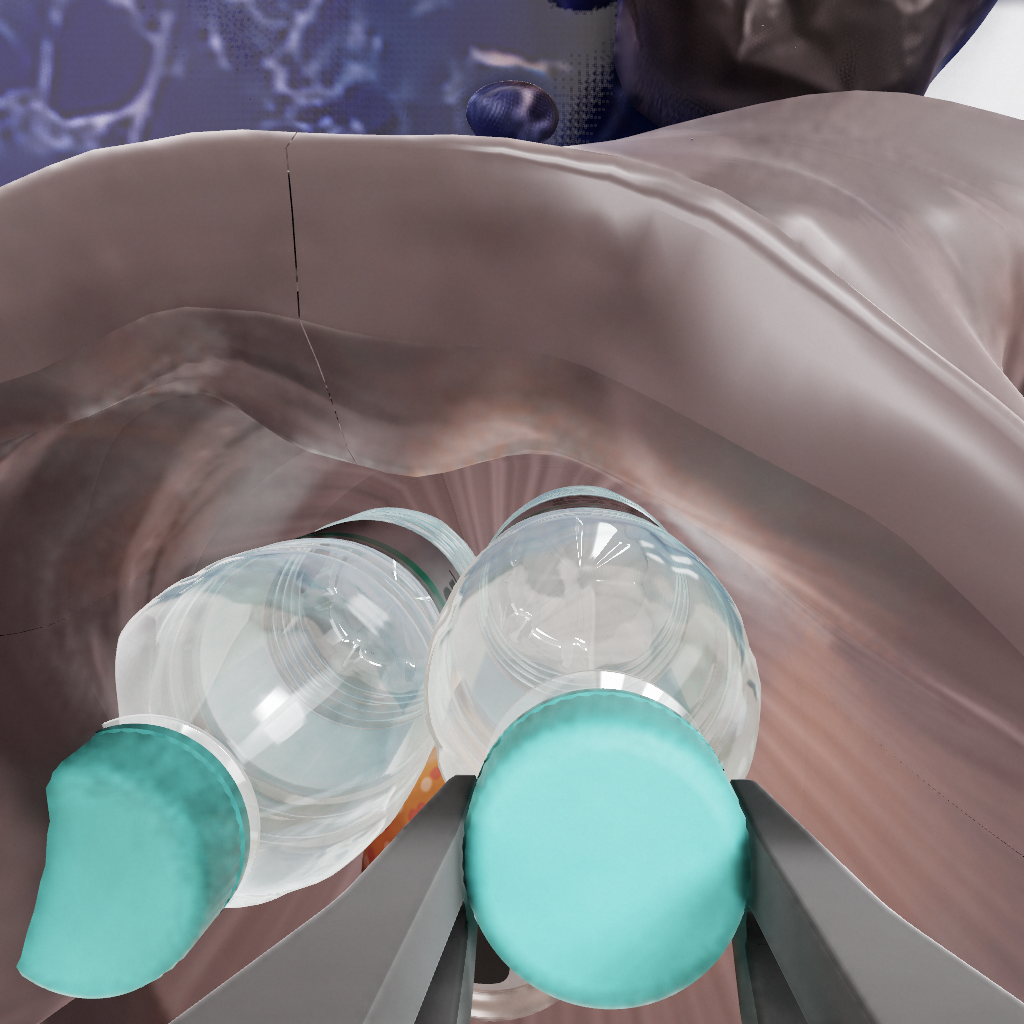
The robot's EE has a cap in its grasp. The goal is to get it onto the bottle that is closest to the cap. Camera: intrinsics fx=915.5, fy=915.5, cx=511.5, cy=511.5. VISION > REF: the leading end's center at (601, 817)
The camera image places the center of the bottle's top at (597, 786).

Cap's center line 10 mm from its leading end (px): (604, 847)
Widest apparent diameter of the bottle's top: 235 px
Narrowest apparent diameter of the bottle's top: 223 px
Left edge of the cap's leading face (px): (472, 825)
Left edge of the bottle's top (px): (481, 794)
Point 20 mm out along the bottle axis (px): (602, 851)
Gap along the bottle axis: 15.2 mm
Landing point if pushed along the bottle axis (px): (597, 772)
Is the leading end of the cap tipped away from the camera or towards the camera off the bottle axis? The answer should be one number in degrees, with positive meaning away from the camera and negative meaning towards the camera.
5
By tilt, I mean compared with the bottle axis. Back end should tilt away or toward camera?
away
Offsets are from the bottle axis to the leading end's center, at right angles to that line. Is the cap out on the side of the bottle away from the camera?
No
